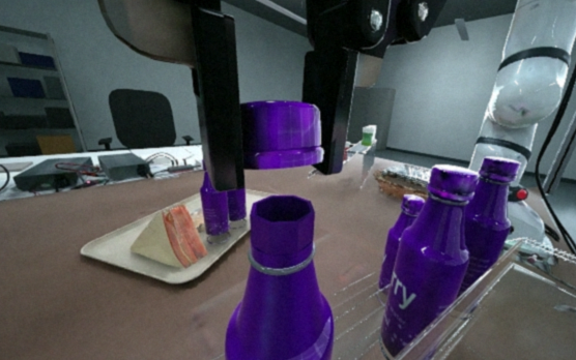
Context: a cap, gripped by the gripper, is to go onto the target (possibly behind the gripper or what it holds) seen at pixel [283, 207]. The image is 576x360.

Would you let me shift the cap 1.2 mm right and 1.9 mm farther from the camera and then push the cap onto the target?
No. Swing the cap's upper end 5° right and 7° closer to the camera, pivoting on its lower end. Then make that move, and slide it straight on.
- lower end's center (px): (279, 161)
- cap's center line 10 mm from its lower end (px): (277, 131)
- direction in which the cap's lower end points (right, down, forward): [0.04, 0.98, 0.21]
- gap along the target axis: 18.1 mm
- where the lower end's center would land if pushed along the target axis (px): (279, 210)
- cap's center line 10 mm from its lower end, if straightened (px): (279, 131)
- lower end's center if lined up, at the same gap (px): (283, 160)
